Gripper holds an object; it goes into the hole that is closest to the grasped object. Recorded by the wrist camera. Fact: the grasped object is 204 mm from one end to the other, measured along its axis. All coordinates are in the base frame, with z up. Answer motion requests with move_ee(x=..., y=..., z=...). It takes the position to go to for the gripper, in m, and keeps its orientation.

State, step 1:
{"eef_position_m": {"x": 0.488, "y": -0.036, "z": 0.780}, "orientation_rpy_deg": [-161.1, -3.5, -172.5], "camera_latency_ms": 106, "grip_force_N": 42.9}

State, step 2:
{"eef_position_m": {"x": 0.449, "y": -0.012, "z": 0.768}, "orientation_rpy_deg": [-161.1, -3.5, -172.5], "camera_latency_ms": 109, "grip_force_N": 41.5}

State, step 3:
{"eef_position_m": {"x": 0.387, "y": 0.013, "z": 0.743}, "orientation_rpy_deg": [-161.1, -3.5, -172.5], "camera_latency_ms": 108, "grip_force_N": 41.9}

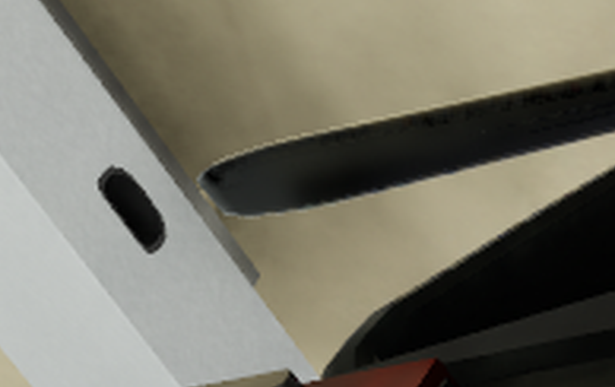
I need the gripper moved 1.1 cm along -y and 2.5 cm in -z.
move_ee(x=0.387, y=0.002, z=0.718)
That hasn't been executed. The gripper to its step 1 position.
move_ee(x=0.488, y=-0.036, z=0.780)
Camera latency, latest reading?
108 ms
